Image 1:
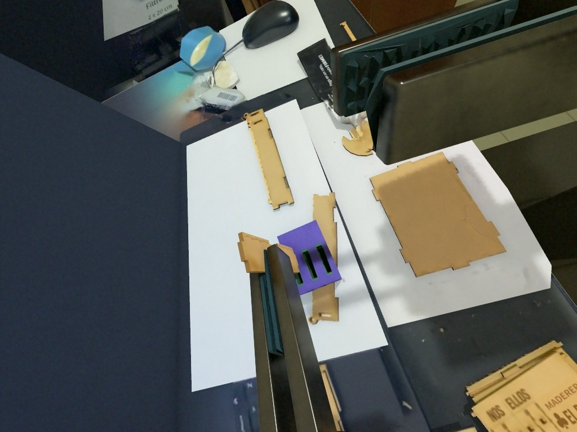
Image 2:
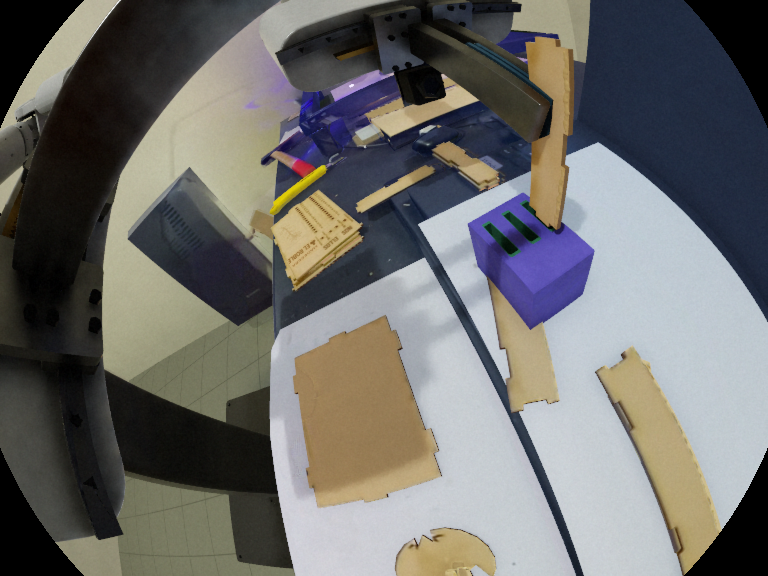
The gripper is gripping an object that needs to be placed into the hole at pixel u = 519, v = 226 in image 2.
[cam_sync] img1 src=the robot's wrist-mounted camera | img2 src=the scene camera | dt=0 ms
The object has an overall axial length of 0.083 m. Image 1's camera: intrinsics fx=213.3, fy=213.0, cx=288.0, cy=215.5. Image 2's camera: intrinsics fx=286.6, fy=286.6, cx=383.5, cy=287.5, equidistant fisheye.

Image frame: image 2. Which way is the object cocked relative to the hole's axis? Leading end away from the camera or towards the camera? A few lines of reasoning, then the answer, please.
Leading end at (543, 220)
50 mm back along its center line: (550, 122)
If it were straight, that would be at (539, 125)
The difference has a component of 3.8 px away from the camera
At about 1.13 px/mm, that's 3.8 / 1.13 = 3.4 mm
Its back end leans asin(3.4 / 50) = 4° that way, so its leading end points towards the camera
=> Towards
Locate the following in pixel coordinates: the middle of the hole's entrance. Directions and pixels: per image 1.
(310, 264)
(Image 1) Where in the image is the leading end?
(295, 260)
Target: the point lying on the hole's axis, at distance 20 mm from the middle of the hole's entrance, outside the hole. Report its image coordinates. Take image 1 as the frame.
(306, 262)
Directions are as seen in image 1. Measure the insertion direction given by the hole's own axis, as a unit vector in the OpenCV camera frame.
[0.24, 0.28, 0.93]
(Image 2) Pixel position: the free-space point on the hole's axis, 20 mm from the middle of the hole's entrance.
(517, 194)
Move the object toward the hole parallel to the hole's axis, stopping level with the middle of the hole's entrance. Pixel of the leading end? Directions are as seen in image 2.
(543, 225)
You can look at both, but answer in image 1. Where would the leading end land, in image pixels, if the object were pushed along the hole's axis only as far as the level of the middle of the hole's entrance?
(296, 260)
